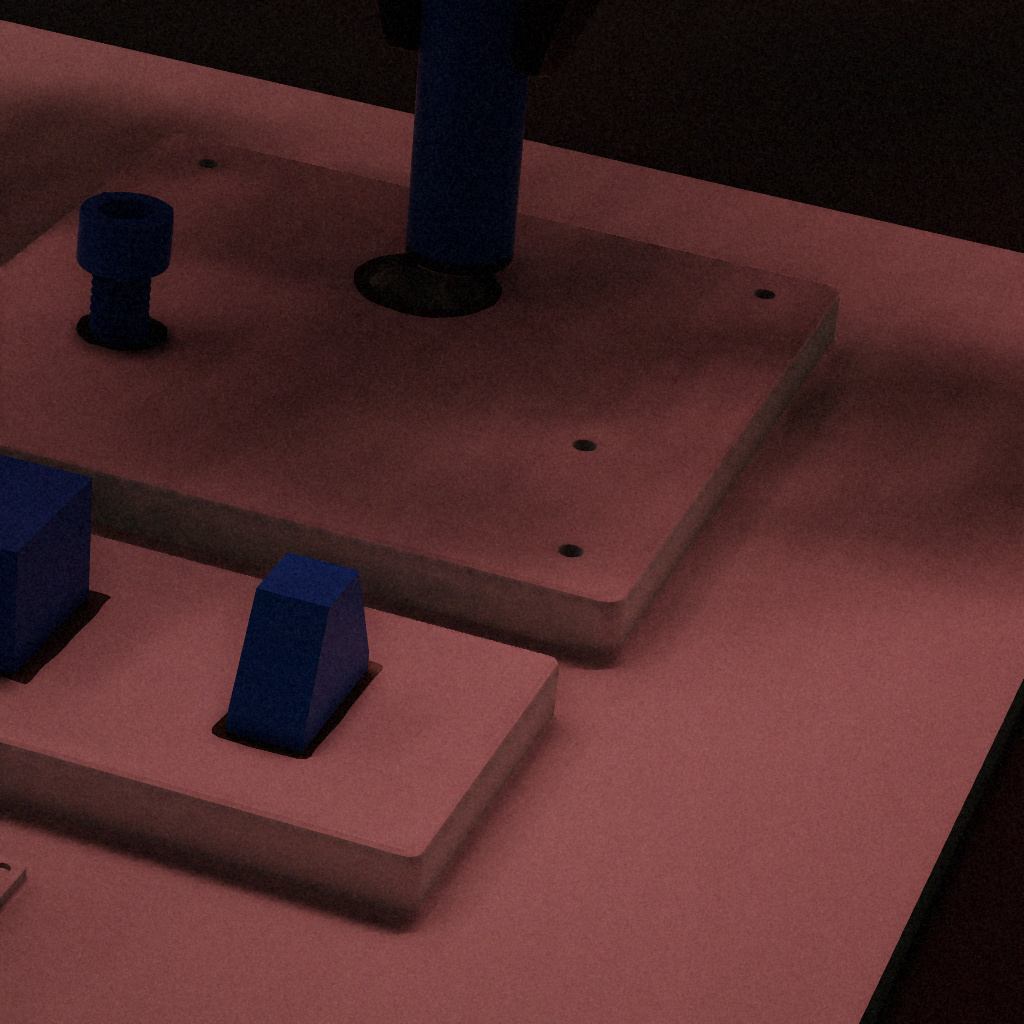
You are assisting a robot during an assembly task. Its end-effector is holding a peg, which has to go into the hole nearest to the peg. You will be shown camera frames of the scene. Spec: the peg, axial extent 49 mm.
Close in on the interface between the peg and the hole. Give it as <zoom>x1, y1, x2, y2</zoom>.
<zoom>120, 0, 630, 510</zoom>
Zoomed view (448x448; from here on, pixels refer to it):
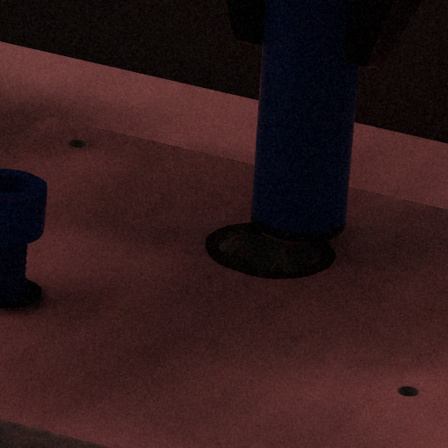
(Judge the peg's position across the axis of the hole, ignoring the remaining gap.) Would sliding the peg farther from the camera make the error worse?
Yes
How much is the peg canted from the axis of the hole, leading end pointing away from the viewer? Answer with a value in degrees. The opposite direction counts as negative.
1
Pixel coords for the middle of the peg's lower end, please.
[297, 224]
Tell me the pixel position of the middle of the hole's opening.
[269, 249]
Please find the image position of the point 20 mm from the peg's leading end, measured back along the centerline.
[306, 114]
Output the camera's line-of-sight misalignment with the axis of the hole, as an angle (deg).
65
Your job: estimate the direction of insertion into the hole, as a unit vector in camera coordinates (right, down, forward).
[-0.10, 0.88, 0.47]
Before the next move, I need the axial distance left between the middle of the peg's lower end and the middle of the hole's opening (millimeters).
2.5
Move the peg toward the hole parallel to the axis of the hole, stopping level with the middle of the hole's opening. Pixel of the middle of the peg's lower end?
[296, 237]
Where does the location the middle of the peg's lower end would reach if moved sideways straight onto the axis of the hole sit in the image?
[271, 235]
